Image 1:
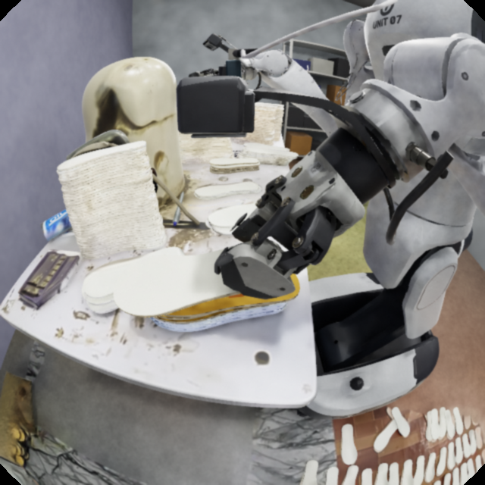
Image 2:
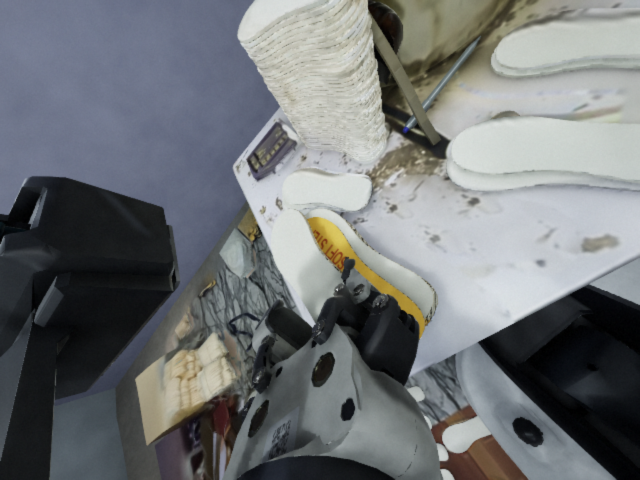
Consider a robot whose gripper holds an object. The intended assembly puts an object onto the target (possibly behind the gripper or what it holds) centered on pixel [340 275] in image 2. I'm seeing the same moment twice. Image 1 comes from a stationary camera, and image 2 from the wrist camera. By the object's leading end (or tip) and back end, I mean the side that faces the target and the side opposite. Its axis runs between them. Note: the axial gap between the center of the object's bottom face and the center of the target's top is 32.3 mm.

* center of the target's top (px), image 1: (218, 289)
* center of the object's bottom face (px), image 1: (190, 281)
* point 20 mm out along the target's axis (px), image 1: (218, 277)
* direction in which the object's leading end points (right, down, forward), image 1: [0.18, 0.62, 0.76]
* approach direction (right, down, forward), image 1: [-0.02, 0.76, 0.64]
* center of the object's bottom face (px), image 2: (304, 265)
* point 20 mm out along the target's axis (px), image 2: (333, 274)
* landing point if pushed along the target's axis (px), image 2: (319, 268)
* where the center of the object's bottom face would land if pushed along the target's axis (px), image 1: (194, 299)
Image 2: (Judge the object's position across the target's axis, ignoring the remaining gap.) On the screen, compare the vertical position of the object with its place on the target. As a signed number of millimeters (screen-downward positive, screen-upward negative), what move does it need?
+4.0 mm
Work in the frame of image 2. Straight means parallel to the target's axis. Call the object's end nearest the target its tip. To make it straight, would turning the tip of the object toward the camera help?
No
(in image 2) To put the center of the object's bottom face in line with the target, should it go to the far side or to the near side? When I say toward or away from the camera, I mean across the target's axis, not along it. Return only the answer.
near side
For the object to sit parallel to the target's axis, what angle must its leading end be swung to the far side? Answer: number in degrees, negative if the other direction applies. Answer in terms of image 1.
-8
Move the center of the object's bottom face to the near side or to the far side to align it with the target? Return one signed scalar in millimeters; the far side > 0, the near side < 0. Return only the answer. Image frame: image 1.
10.1
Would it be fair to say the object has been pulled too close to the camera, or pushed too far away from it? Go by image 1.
pulled
